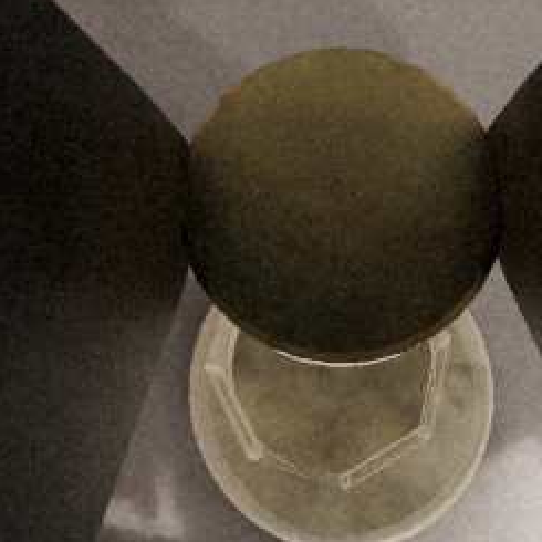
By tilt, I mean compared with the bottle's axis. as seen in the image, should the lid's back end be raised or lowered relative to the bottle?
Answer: it should be raised.
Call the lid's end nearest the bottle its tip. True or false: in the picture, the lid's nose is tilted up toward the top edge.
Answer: True
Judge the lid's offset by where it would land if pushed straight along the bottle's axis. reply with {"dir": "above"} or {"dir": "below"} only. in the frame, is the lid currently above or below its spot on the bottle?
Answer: {"dir": "above"}
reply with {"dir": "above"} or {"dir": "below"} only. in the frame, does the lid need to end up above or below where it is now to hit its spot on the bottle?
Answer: {"dir": "below"}
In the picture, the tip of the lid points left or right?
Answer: left
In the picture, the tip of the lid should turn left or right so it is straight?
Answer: right
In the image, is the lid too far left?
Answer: No
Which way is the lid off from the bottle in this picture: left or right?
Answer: right
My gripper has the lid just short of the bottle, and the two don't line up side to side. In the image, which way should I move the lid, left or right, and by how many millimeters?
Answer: Left, 2.5 mm
